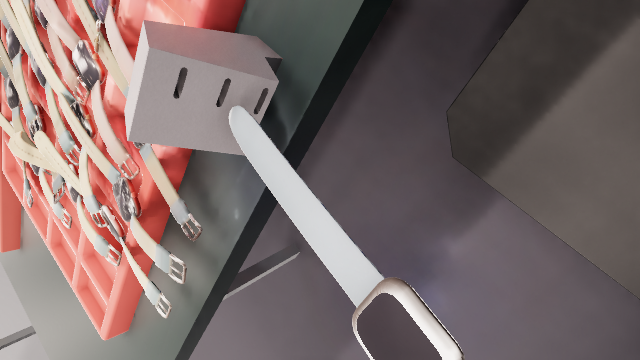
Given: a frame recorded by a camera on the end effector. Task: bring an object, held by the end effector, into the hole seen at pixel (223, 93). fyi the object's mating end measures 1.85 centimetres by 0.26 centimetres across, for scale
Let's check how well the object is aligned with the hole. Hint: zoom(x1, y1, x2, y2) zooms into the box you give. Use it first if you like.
zoom(160, 10, 310, 160)
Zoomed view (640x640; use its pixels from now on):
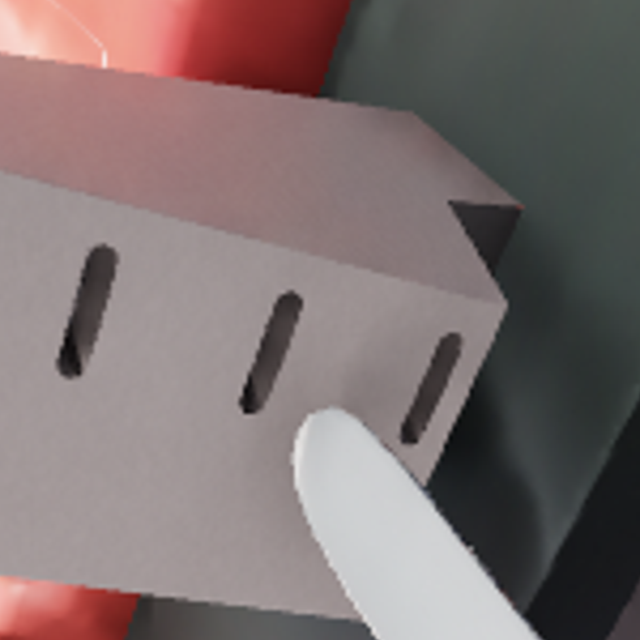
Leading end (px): x=305, y=432
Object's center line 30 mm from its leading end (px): x=404, y=566
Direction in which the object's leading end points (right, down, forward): [-0.55, -0.67, 0.51]
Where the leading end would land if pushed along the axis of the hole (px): x=294, y=404

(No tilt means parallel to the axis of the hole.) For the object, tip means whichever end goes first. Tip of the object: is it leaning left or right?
Left.

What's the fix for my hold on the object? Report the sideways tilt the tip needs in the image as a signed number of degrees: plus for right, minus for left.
10°

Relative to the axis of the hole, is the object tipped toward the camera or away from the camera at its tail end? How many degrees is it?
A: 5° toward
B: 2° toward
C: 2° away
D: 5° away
D

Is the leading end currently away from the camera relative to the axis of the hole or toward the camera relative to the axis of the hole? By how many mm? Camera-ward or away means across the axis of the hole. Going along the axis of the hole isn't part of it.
Away, 8.9 mm

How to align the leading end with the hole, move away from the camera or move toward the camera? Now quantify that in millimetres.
Toward, 8.9 mm

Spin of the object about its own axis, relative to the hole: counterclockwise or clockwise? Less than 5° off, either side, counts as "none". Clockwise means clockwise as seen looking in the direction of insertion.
none
